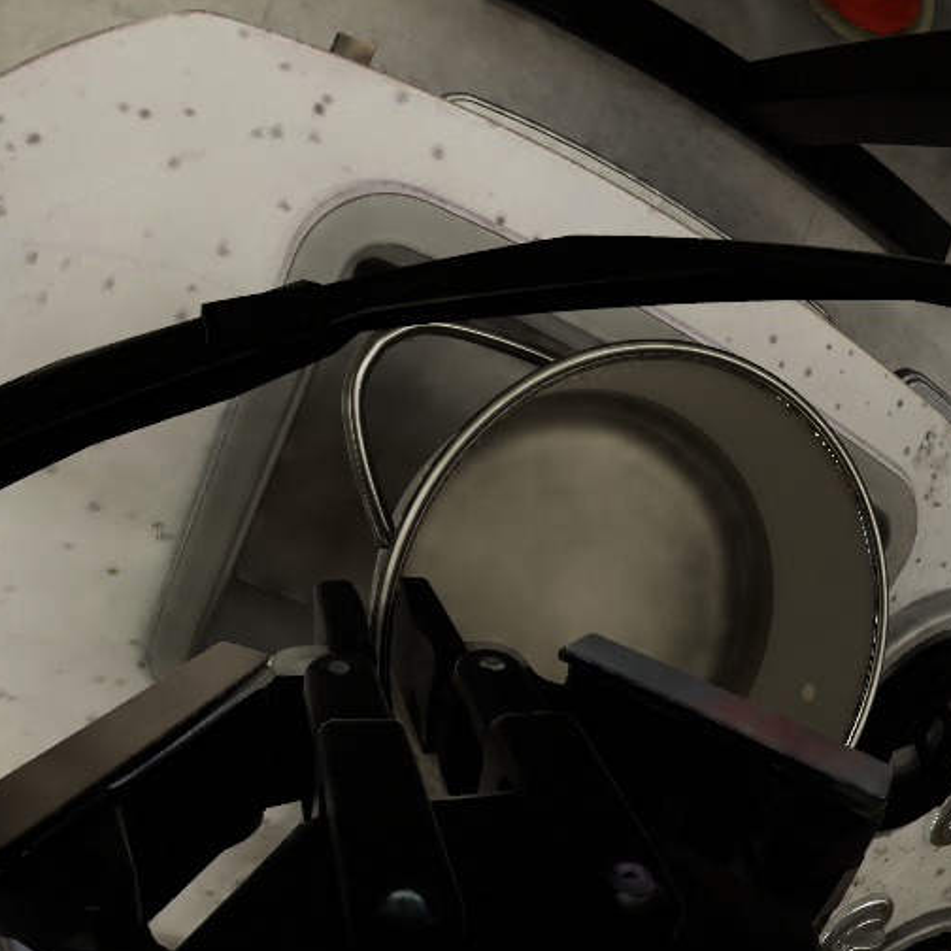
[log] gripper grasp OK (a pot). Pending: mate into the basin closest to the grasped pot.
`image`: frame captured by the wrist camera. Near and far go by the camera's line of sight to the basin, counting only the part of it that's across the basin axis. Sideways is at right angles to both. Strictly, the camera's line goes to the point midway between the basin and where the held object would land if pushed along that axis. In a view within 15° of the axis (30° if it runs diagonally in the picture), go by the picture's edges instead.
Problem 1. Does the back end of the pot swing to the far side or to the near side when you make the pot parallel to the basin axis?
Far side

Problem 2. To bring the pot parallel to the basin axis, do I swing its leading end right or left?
Right

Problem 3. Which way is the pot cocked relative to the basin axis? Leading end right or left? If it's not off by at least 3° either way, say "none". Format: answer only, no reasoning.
Left

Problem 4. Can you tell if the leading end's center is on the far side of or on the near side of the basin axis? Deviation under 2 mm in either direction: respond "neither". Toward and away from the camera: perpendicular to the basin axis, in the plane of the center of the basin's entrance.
Near side

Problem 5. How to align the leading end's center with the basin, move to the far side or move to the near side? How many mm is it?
24.5 mm to the far side
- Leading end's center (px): [572, 603]
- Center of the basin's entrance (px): [576, 603]
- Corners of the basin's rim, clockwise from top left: [361, 229], [901, 525], [680, 835], [177, 682]
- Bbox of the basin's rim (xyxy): [177, 229, 901, 835]
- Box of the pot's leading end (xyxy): [391, 417, 728, 774]
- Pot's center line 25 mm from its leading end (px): [604, 620]
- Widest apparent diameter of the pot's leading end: 362 px
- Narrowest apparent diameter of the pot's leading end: 330 px
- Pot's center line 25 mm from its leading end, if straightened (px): [599, 651]
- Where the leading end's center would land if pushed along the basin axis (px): [541, 550]
